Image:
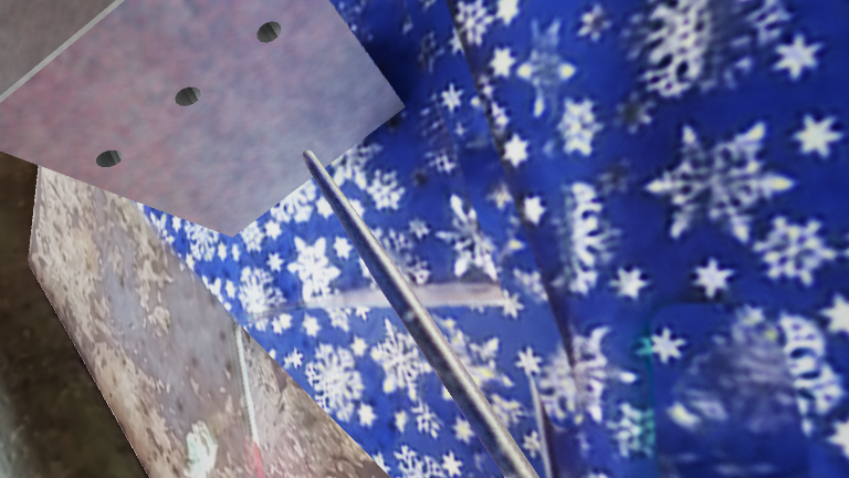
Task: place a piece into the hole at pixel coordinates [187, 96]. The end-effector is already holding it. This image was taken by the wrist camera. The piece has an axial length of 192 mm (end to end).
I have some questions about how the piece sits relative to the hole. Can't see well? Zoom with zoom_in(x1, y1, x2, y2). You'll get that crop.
zoom_in(100, 0, 450, 350)
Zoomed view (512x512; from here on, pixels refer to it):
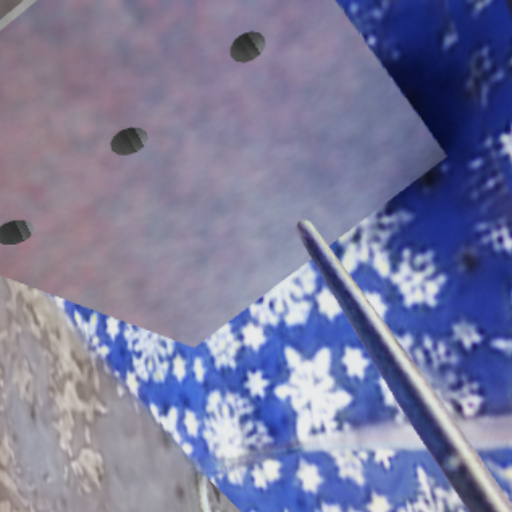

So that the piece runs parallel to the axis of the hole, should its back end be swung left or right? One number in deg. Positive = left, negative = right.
1.5

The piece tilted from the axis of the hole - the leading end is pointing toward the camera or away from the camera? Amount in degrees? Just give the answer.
toward, 4.4 degrees

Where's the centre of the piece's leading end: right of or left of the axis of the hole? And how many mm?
right, 14 mm

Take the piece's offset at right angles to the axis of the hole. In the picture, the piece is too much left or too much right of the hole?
Too much right

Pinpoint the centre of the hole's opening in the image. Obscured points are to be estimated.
(129, 141)

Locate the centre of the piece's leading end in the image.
(299, 220)

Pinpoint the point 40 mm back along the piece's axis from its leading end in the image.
(464, 469)

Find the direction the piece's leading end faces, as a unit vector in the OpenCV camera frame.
[-0.55, -0.80, 0.25]

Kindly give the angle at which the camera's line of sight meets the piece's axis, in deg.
62.6 degrees

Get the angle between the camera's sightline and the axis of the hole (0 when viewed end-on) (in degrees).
49.3 degrees

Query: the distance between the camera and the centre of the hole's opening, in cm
13.4 cm

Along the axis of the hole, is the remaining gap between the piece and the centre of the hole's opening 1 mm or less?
no

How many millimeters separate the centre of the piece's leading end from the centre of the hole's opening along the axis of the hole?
24 mm

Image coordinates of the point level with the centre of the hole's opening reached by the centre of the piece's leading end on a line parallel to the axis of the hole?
(221, 97)
